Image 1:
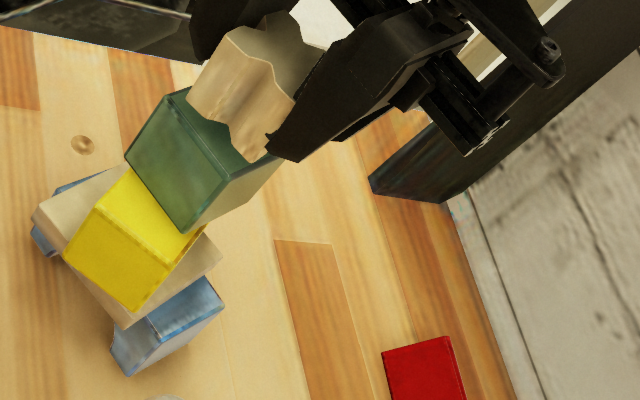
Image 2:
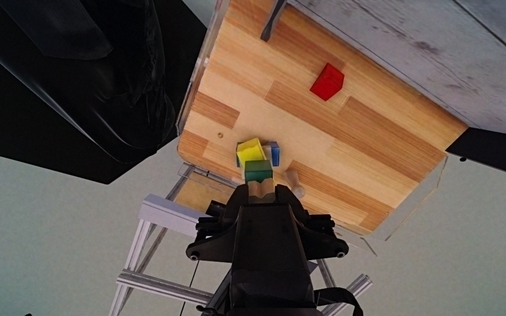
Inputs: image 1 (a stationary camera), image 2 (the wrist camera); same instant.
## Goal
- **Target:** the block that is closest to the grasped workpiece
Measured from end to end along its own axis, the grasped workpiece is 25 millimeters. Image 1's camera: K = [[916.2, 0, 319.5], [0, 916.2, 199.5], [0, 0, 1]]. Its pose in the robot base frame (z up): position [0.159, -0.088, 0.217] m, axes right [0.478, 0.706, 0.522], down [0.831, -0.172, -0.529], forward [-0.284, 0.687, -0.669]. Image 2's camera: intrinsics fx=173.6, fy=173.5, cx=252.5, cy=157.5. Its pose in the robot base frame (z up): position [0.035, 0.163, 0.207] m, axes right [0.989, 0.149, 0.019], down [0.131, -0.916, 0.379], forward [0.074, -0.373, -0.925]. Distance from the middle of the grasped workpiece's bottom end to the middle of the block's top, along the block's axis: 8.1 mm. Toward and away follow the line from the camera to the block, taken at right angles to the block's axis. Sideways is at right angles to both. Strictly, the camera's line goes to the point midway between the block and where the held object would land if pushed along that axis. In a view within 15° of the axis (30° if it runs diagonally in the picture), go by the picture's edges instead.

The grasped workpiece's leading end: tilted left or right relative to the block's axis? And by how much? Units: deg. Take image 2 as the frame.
right, 2 degrees

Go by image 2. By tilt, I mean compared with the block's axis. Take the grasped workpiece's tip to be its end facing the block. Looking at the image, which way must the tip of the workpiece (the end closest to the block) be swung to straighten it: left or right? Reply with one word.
left

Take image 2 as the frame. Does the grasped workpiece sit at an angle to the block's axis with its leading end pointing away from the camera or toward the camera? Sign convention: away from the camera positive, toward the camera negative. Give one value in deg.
-1

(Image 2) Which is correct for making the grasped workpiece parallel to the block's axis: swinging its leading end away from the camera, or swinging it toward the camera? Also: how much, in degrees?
away, 1 degree

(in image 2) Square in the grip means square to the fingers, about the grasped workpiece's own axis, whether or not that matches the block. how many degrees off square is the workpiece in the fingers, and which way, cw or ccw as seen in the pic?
9° ccw

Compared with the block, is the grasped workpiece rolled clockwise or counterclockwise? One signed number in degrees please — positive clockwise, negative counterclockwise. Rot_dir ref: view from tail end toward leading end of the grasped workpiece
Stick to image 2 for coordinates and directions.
-8

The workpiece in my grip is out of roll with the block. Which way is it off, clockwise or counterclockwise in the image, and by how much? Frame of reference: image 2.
Counterclockwise, by 8°.

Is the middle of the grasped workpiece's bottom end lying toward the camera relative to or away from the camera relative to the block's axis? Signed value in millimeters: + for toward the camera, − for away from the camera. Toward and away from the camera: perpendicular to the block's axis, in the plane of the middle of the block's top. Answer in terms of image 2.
-3.1

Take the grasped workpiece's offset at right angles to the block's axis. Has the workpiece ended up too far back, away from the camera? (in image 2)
Yes
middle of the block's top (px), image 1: x=232, y=121
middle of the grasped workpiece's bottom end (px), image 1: x=244, y=113
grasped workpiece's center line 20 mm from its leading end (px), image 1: x=279, y=65
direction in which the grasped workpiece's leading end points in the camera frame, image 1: [-0.49, 0.55, 0.68]
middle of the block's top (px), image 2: x=259, y=183
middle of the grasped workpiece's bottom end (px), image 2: x=262, y=189
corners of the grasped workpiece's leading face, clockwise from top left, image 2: x=247, y=181, x=272, y=177, x=275, y=197, x=252, y=201
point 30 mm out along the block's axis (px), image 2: x=260, y=200
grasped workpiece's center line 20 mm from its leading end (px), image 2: x=262, y=202
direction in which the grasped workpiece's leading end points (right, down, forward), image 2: [0.01, -0.40, 0.92]
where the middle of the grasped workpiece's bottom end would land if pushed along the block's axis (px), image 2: x=261, y=185
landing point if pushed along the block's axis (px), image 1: x=230, y=131
